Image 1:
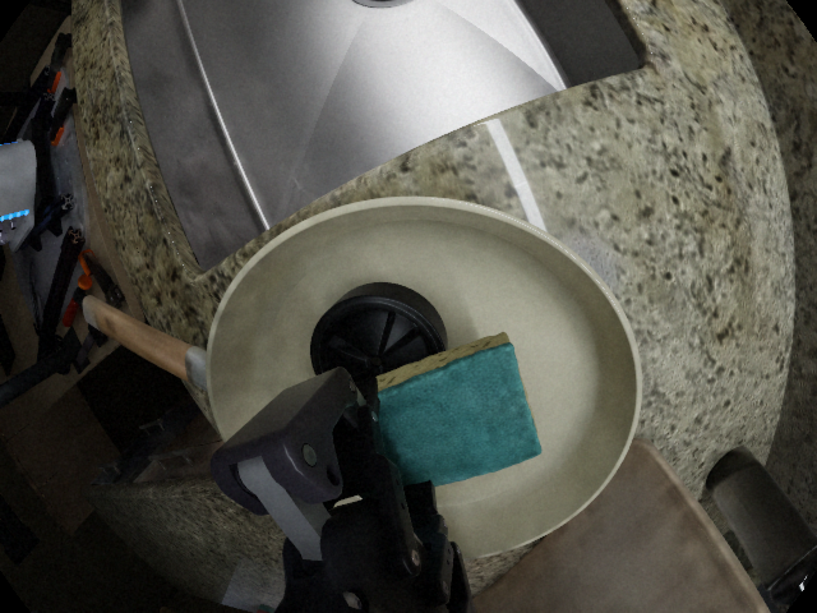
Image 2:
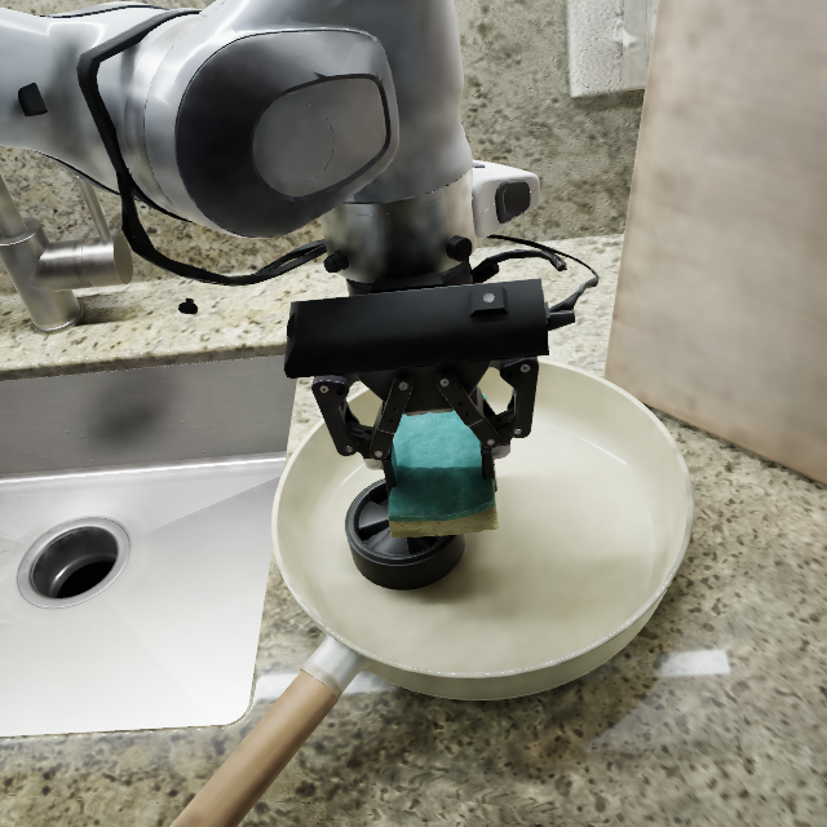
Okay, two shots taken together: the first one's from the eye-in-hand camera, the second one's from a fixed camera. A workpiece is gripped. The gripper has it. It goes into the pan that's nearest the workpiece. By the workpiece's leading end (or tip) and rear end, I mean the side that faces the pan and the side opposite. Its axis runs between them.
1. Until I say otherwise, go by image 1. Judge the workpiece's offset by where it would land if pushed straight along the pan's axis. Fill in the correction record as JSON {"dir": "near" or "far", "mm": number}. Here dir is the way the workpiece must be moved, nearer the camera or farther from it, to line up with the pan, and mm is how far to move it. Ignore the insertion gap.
{"dir": "far", "mm": 28.2}

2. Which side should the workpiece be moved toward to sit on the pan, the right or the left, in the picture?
left
